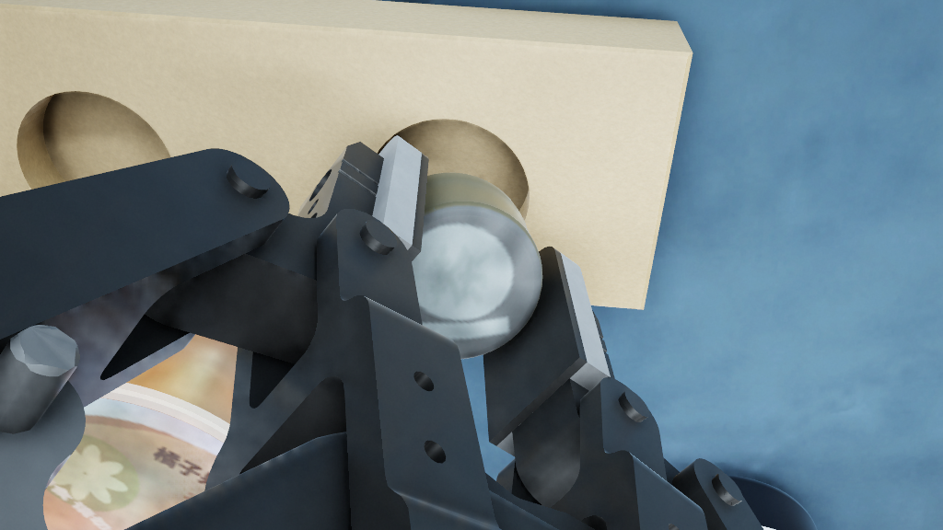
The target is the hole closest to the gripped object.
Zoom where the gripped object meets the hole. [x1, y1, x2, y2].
[290, 80, 610, 400]
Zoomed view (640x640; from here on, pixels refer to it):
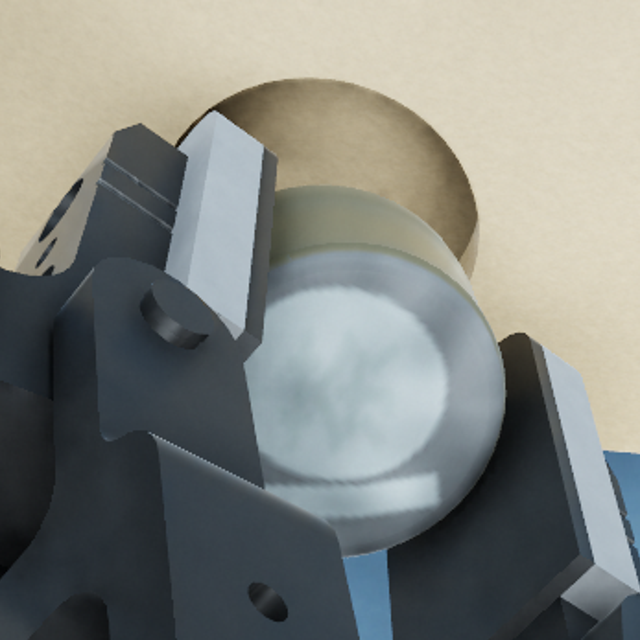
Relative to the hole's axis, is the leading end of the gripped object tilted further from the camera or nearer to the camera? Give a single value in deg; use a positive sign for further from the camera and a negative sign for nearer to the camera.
13
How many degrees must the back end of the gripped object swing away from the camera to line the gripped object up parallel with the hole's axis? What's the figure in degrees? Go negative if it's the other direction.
13
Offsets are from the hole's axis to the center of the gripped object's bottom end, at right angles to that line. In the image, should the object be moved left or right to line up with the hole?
Left
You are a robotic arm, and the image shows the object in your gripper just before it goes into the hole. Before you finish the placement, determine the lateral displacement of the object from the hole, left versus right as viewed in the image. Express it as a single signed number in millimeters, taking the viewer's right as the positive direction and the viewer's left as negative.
+2.4 mm
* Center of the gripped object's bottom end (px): [315, 340]
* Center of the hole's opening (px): [315, 232]
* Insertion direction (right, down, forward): [0.08, -0.52, 0.85]
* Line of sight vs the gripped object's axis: 22 deg
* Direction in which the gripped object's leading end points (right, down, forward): [-0.16, -0.36, 0.92]
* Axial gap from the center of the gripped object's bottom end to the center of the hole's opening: 21.7 mm
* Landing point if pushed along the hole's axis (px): [336, 238]
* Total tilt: 17 deg
